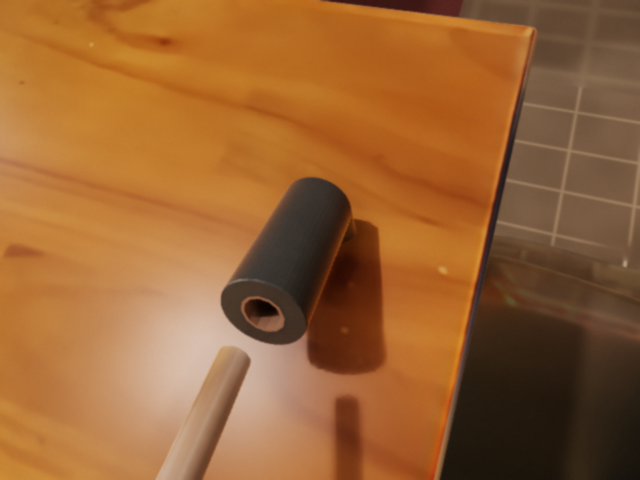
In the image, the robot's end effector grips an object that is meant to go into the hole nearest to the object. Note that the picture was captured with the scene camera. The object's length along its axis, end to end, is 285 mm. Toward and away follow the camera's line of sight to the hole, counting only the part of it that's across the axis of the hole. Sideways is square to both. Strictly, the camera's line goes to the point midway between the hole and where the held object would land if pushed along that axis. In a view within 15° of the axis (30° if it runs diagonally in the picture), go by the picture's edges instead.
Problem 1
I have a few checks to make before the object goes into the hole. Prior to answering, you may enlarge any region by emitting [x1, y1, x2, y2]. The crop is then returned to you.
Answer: [130, 210, 390, 470]
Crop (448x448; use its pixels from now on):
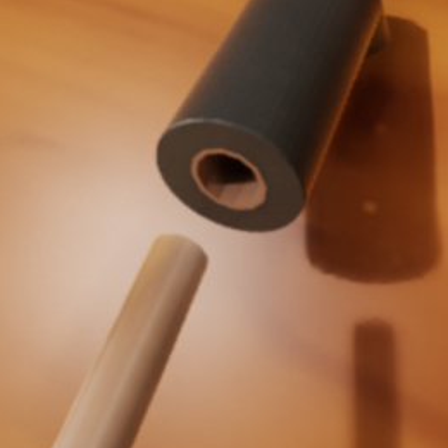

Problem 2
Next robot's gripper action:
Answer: Swing the object's tail end 3° left and 3° toward the camera, pivoting on its leading end. Shift the object 1.4 mm right and 1.5 mm away from the camera. Then slide it straight in.

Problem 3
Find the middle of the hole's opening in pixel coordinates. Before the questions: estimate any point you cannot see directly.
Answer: (228, 180)

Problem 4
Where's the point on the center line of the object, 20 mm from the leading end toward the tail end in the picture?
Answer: (121, 380)

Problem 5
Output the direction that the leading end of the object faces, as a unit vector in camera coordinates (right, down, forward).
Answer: [0.26, -0.66, 0.71]

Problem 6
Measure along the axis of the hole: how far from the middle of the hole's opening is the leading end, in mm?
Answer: 16.0 mm

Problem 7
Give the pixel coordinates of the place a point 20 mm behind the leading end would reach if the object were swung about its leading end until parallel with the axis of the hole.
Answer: (116, 375)

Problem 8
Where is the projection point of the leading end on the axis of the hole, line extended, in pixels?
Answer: (188, 259)

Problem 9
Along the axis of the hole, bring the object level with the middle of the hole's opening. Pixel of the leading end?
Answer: (223, 171)

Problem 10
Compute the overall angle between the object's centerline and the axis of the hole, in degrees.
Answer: 4°
